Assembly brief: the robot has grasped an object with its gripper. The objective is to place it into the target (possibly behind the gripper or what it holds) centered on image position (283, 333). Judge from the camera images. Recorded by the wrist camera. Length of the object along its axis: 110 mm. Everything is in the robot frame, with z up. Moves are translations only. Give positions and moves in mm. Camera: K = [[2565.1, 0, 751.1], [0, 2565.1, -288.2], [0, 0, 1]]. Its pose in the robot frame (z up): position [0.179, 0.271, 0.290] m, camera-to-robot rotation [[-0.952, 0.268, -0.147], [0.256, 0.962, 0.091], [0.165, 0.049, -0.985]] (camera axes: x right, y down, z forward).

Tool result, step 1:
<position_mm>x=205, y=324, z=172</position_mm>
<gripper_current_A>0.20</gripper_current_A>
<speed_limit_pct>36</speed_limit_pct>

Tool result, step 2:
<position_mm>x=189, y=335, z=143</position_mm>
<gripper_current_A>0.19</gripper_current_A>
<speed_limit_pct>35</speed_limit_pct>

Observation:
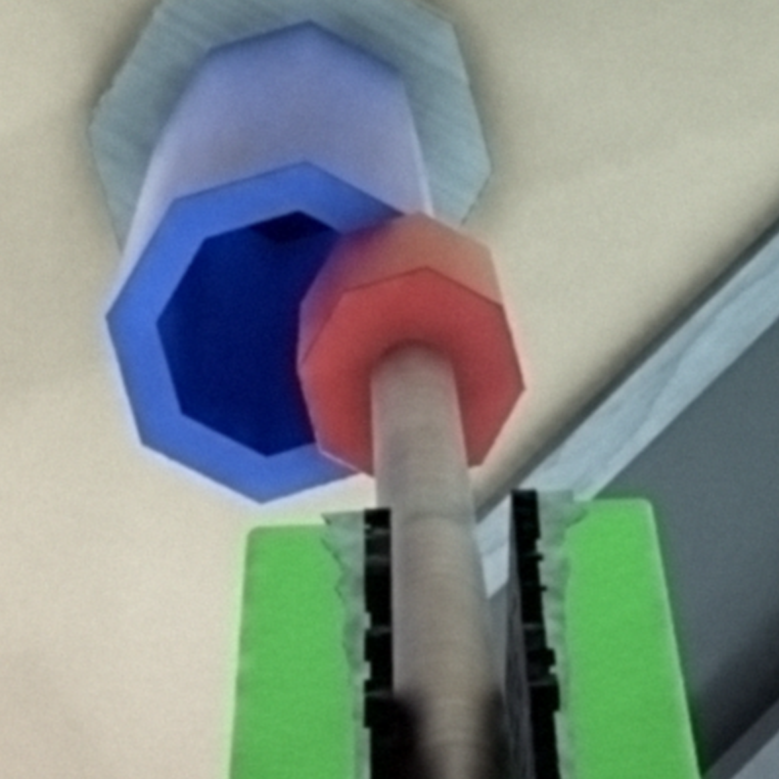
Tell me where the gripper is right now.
x=189, y=335, z=143
